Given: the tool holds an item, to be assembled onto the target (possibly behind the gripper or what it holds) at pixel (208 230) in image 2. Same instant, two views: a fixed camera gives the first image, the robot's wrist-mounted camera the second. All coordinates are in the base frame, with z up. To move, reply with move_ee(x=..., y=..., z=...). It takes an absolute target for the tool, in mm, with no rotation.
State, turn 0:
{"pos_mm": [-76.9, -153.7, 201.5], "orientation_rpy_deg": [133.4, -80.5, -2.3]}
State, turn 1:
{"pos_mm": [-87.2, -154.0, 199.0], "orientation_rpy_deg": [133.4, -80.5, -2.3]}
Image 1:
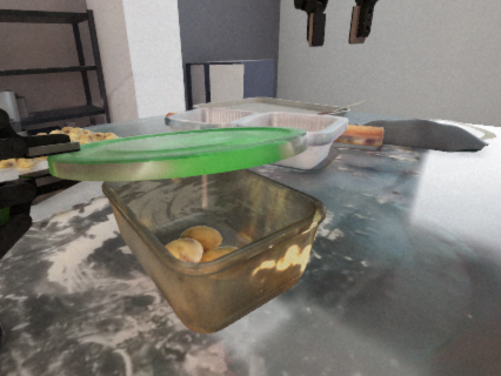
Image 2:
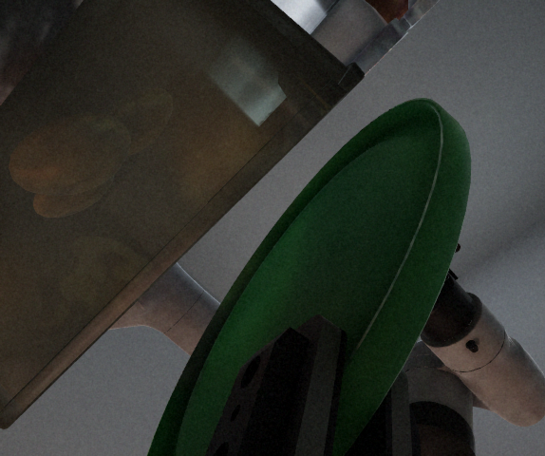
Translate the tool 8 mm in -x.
move_ee(x=-95.2, y=-154.0, z=199.0)
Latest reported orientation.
[133.4, -80.5, -2.3]
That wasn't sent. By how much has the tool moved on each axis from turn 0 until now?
[-10.3, -0.3, -2.5]
